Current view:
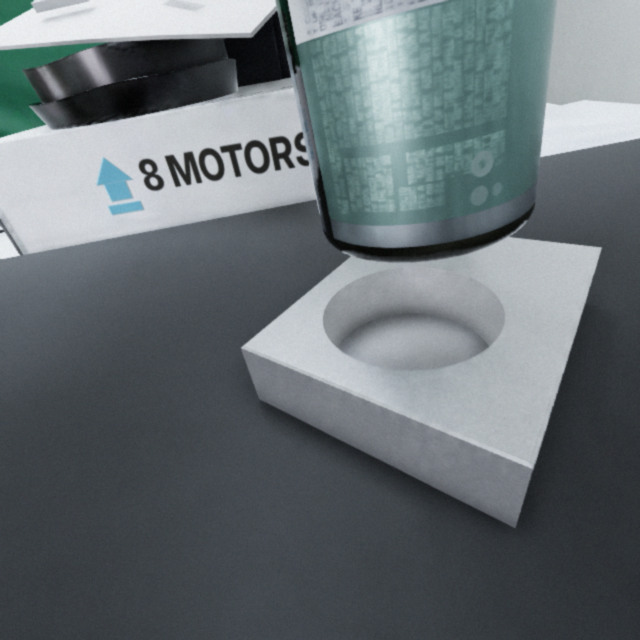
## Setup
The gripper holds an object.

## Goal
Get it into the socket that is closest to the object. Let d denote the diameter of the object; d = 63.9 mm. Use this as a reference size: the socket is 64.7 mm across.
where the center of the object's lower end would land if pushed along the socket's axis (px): [421, 304]
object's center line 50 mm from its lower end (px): [410, 35]
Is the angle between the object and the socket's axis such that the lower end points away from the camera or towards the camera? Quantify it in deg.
towards, 1°
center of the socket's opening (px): [408, 309]
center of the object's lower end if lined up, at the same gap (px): [406, 227]
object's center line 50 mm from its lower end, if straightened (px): [421, 33]
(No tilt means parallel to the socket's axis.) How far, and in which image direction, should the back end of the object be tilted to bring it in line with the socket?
3° to the right
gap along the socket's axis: 32.2 mm
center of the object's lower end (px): [421, 223]
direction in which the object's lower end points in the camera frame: [0.20, 0.81, 0.54]
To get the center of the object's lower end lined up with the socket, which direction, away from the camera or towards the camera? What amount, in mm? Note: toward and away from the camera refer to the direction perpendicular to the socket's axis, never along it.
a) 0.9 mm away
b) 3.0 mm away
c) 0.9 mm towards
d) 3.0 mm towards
d
